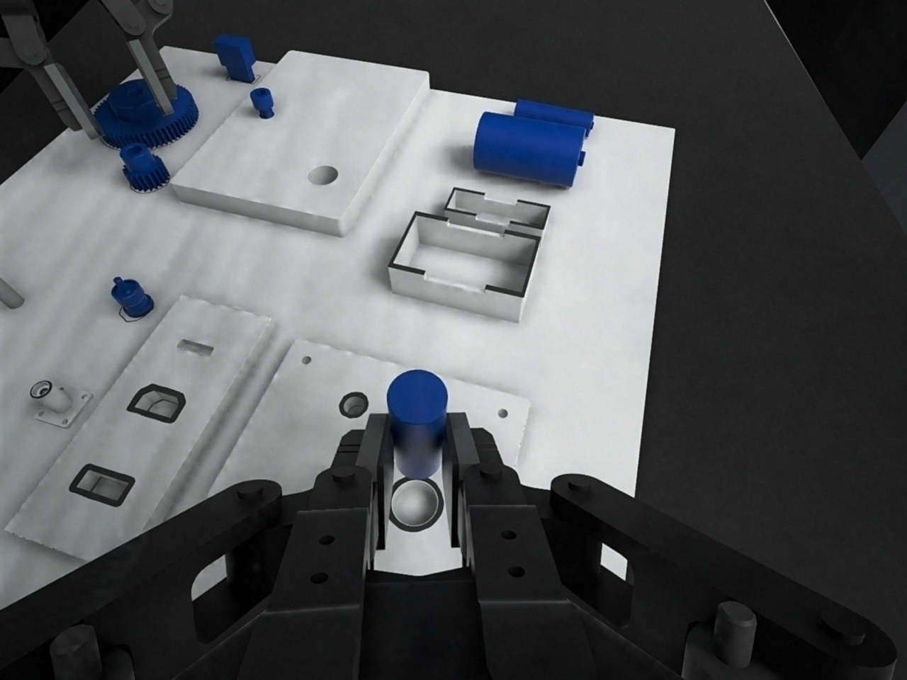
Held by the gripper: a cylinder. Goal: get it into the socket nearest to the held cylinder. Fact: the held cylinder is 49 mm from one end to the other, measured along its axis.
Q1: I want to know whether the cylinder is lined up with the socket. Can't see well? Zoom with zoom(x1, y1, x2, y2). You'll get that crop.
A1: zoom(320, 380, 540, 600)
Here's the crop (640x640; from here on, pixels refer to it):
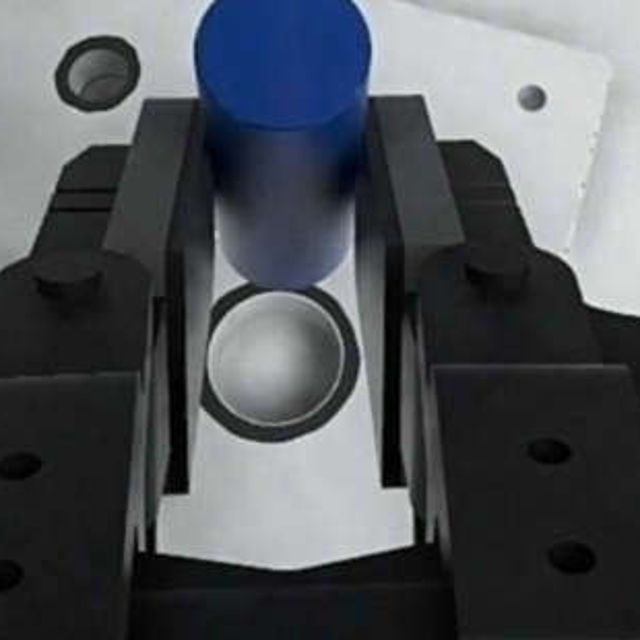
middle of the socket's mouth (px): (275, 357)
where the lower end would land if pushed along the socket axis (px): (298, 301)
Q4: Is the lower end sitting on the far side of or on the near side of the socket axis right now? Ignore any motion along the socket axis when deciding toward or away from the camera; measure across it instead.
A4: far side
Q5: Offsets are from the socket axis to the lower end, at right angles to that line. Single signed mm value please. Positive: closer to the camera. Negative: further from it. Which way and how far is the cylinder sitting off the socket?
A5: -6.6
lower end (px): (285, 224)
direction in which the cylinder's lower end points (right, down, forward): [-0.05, 0.52, 0.85]
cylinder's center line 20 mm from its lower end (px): (284, 163)
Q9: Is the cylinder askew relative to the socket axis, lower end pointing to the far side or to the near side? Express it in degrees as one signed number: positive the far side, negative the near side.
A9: 4
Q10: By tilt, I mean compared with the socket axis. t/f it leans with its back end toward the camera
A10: true
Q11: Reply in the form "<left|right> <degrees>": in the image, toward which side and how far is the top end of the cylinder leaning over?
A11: right 3
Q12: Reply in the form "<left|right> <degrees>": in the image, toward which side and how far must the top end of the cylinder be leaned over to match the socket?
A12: left 3
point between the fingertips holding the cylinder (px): (284, 213)
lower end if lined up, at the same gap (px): (259, 286)
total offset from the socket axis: 7.9 mm
